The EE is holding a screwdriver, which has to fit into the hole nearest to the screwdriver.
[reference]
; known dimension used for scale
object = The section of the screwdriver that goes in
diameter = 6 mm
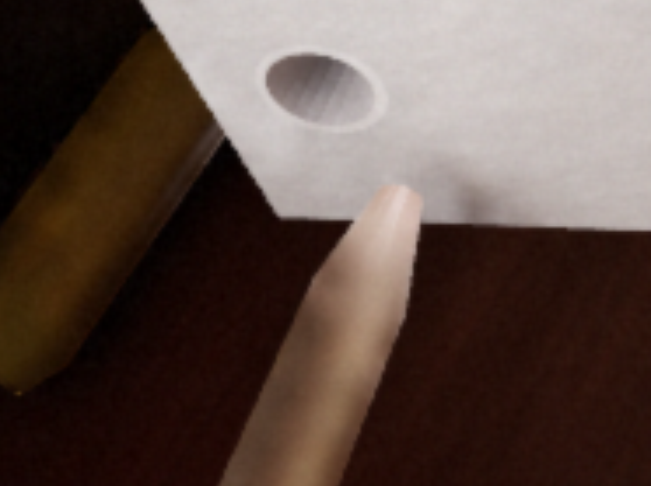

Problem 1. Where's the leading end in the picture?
(399, 197)

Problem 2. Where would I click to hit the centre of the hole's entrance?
(318, 90)

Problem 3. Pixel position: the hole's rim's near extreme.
(331, 56)

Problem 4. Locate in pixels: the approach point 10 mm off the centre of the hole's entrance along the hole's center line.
(274, 178)

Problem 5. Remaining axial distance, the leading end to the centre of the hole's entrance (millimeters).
4.6 mm

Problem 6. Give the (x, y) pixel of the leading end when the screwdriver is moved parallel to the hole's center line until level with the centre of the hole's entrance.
(416, 156)

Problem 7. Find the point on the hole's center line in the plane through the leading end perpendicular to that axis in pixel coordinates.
(299, 129)

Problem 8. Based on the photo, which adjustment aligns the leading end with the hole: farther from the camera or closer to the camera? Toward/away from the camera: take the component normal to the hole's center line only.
closer

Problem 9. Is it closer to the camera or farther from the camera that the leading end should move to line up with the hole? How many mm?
3.8 mm closer

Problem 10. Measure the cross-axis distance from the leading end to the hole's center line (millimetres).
8.9
